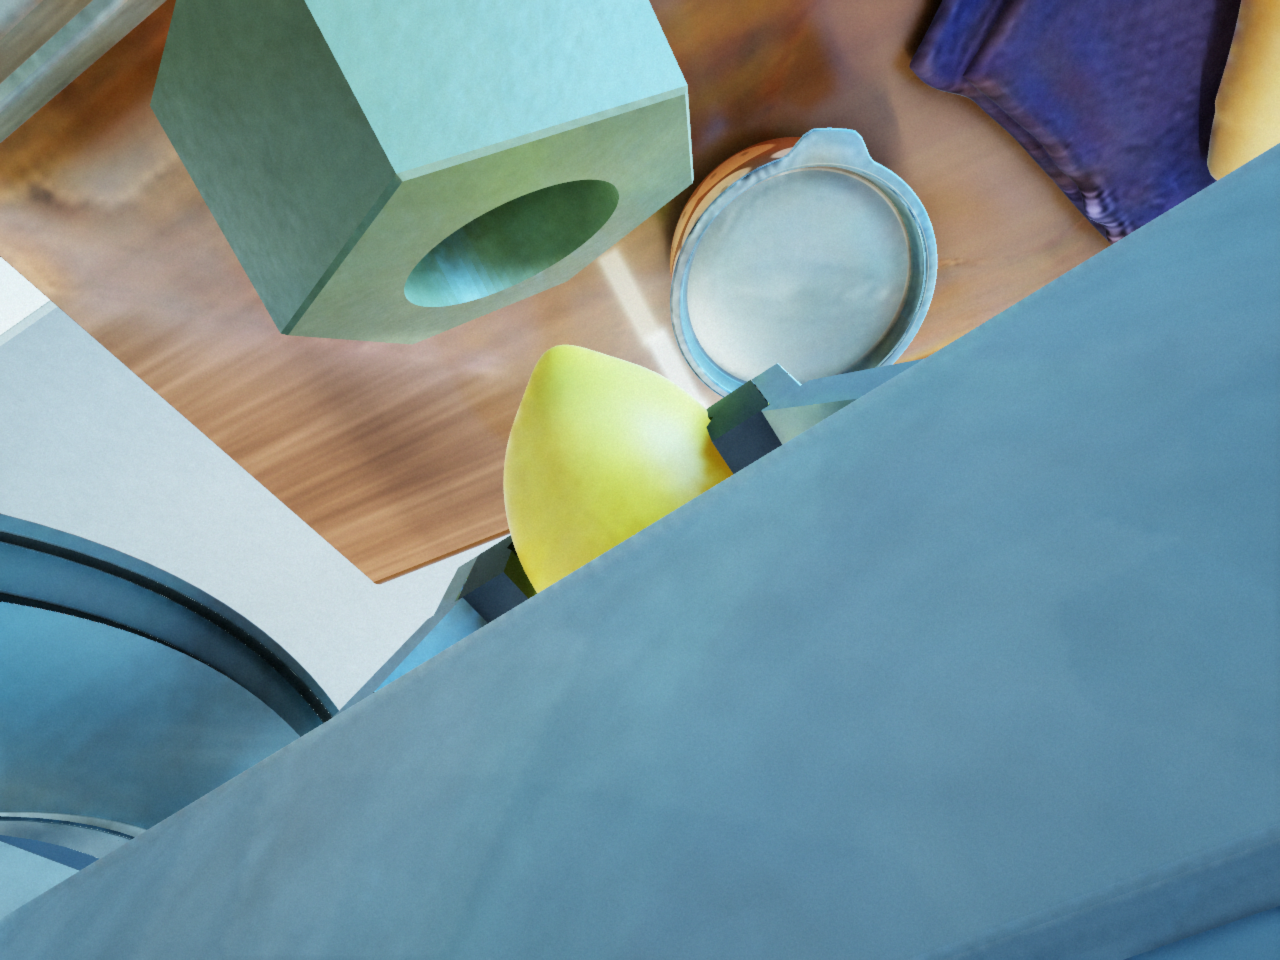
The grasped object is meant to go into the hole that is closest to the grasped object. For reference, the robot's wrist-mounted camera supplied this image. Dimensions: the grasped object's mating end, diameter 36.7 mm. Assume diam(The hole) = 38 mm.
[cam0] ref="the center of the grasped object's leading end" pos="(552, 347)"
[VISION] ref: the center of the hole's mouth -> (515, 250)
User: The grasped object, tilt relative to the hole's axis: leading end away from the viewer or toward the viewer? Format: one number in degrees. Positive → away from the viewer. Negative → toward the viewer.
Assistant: 2
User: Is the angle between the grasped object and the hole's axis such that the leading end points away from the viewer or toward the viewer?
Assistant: Away
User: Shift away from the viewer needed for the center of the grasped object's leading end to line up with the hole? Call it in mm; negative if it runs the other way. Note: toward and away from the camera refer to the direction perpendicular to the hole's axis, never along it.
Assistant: 0.0
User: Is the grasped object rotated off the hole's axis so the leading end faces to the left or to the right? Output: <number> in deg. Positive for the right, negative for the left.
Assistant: 1
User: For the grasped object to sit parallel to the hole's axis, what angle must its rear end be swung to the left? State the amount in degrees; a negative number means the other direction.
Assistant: -1
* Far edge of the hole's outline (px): (528, 278)
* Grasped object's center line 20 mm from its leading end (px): (605, 455)
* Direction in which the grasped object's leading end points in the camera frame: [-0.44, -0.89, -0.08]
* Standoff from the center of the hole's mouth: 16.6 mm
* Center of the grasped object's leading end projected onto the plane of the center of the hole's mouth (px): (504, 255)
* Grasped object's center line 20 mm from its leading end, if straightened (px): (606, 454)
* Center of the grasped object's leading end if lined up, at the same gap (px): (562, 342)
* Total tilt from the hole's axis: 2°
